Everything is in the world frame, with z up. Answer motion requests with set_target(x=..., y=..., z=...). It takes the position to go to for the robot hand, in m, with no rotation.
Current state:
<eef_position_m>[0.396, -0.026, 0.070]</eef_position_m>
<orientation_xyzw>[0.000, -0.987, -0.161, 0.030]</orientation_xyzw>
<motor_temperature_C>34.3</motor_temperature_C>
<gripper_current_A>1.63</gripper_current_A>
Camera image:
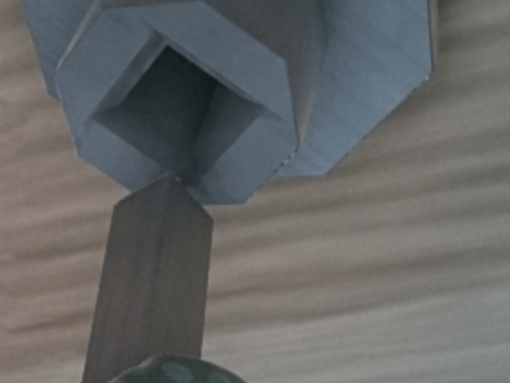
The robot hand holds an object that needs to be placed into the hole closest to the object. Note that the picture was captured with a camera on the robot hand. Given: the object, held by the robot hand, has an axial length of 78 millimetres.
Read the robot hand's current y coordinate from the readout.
-0.026
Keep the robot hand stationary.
set_target(x=0.396, y=-0.026, z=0.070)
